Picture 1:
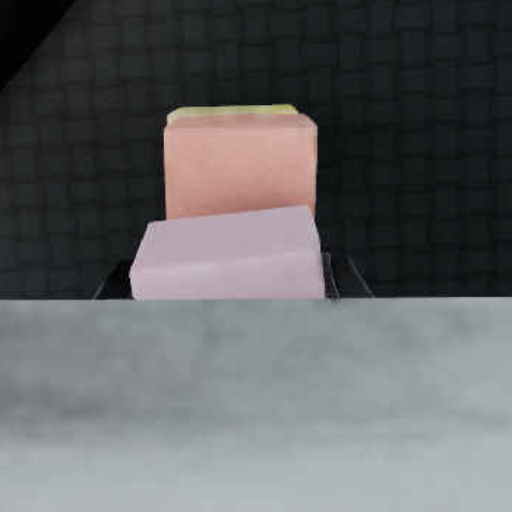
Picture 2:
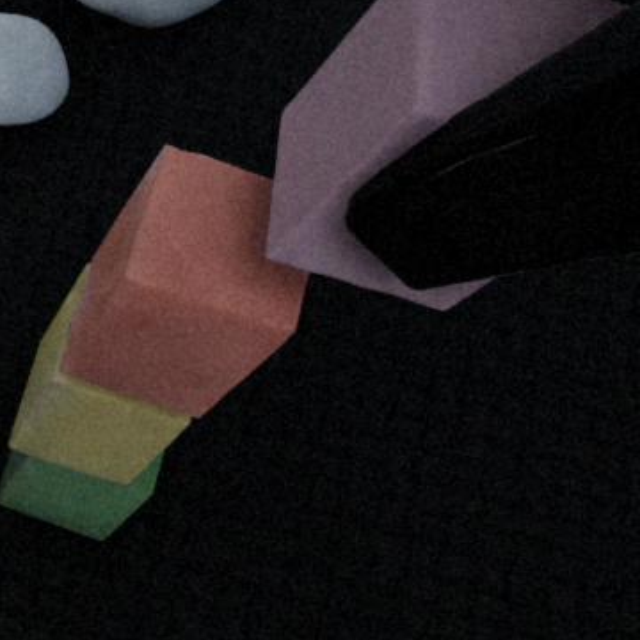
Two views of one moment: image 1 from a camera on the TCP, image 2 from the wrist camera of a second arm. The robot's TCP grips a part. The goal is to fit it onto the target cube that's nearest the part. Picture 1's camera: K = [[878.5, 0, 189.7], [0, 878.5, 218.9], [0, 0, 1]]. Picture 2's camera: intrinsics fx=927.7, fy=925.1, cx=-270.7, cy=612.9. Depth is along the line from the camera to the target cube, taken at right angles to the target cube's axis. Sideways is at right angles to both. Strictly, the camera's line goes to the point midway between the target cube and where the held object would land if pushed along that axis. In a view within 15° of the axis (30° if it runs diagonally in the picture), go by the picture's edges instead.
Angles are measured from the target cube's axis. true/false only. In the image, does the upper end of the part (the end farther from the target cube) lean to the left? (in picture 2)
false
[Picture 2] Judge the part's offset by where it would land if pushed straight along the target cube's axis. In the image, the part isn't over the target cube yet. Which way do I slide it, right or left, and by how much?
Left, 15.5 mm
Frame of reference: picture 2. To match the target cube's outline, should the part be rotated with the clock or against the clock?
with
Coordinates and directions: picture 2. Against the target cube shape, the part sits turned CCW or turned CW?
CCW
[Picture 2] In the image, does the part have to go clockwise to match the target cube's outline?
Yes.
